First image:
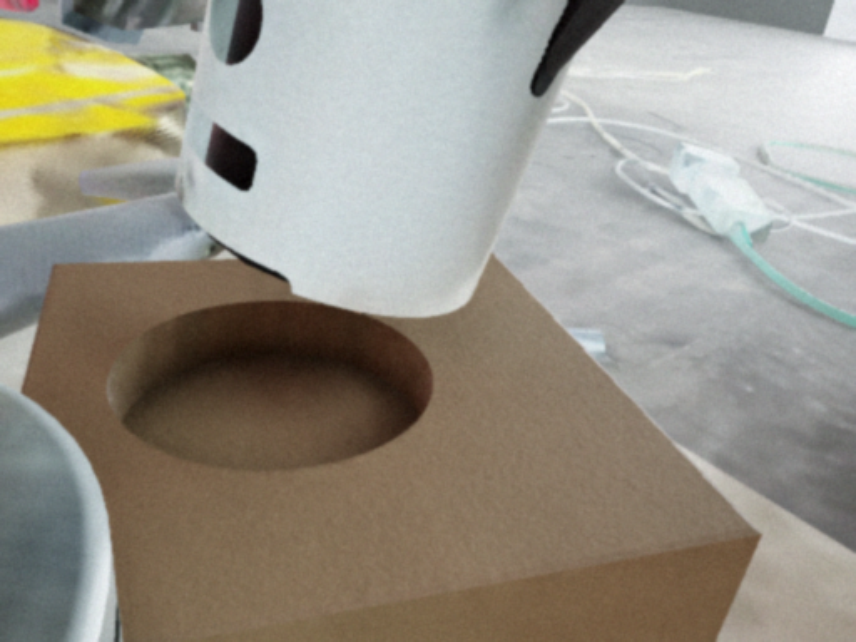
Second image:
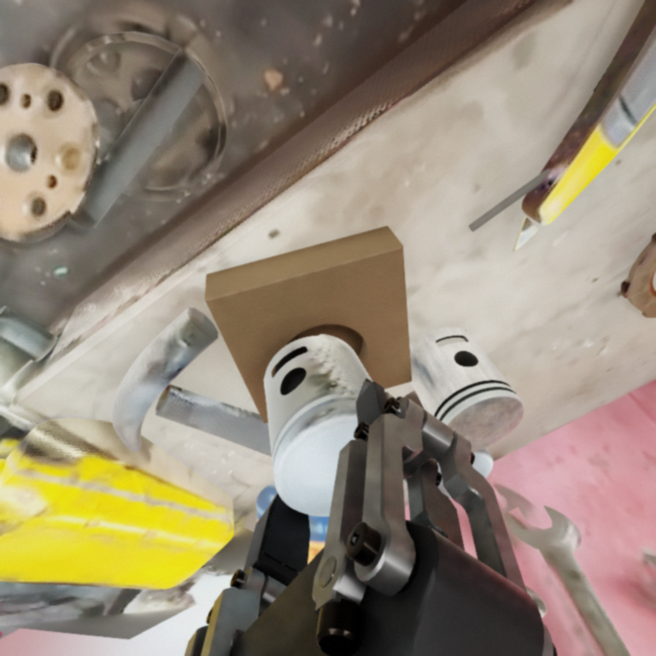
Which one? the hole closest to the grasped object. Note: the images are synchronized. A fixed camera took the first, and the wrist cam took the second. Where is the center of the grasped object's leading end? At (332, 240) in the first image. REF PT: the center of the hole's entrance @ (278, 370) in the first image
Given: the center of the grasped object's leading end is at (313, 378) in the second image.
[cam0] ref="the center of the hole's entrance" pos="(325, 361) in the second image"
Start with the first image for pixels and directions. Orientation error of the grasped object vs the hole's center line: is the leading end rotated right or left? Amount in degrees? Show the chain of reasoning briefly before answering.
Leading end at (332, 240)
30 mm back along its center line: (377, 81)
If it were straight, that would be at (341, 74)
The difference has a component of 36.2 px right
At about 5.98 px/mm, that's 36.2 / 5.98 = 6.1 mm
Its rear end leans asin(6.1 / 30) = 12° that way, so its leading end points left
So: 12° left
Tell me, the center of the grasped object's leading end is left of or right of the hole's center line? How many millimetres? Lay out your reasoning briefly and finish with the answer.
Leading end at (332, 240), hole at (278, 370)
Gap along the axis ≈ 22.1 mm
Pushed straight in, it lands at (326, 342)
Its miss has a component of 47.6 px right
Scale that way ≈ 5.26 px/mm
Offset = 47.6 / 5.26 = 9.0 mm
So: 9.0 mm right
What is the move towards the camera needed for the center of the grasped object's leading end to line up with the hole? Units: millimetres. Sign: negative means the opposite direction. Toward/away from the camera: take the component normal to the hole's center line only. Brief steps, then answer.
The first image: leading end at (332, 240), hole at (278, 370)
The second image: leading end at (313, 378), hole at (325, 361)
Let g be the gap along the axis, d the offset away from the first image's camera, and s the offset to the right in the first image
s ≈ 9.1 mm
In the first image it looks 24.3 mm out along the axis: 0.84 g + 0.54 d - 0.02 s = 24.3
In the second image it looks -8.9 mm across the axis (right is positive): -0.98 d + 0.21 s = -8.9
Solving: g = 22.1 mm, d = 11.0 mm
So: 11.0
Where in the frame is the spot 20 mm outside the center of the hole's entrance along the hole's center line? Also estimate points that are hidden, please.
(280, 273)
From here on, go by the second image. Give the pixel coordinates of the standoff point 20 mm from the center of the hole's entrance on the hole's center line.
(331, 384)
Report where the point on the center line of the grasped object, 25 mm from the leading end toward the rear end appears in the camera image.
(322, 405)
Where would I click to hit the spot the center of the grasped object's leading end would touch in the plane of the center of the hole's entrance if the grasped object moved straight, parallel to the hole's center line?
(307, 352)
